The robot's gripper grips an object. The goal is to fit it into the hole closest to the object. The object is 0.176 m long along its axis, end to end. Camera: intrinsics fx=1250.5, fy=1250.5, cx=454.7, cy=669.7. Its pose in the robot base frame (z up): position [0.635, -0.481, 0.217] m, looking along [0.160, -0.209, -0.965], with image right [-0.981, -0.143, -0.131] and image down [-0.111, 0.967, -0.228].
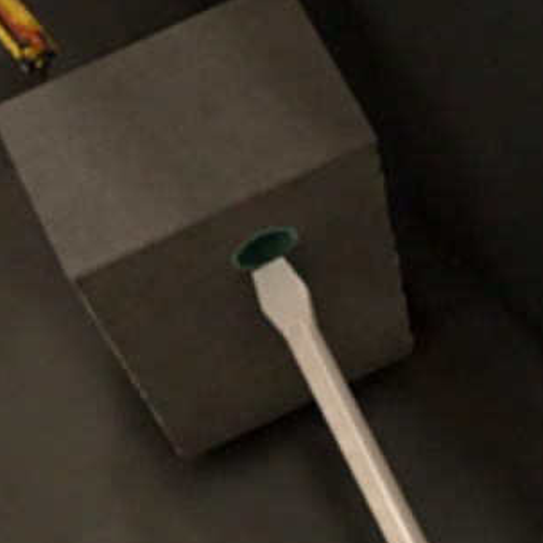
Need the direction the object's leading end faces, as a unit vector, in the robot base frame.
[0.56, -0.83, -0.03]
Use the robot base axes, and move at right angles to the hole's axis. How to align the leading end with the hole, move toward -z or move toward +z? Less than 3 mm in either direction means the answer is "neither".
neither
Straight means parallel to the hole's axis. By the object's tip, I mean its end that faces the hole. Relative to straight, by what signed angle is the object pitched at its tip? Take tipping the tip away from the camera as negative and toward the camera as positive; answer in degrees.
-1.5°
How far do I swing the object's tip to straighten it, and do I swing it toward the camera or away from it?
1.5°, toward the camera
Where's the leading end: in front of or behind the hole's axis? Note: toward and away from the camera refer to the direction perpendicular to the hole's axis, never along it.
behind
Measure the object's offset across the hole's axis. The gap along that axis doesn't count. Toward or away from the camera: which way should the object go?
Toward the camera
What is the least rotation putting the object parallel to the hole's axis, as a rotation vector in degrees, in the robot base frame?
[-1, -1, 1]
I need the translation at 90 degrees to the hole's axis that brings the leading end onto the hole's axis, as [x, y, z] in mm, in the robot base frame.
[-0.7, -0.5, 1.6]
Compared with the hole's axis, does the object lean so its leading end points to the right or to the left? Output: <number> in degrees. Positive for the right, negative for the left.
0.8
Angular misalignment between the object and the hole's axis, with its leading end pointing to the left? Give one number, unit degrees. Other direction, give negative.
-0.8
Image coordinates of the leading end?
x=268, y=266
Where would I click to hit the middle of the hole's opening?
x=265, y=248
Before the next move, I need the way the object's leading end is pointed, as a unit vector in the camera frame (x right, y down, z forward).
[-0.43, -0.86, 0.29]
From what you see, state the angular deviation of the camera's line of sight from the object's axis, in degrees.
53.6
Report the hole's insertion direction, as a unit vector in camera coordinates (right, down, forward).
[-0.45, -0.86, 0.26]
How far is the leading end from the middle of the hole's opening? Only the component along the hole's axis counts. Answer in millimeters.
2.0 mm
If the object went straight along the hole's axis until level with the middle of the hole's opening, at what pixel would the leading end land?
x=263, y=256
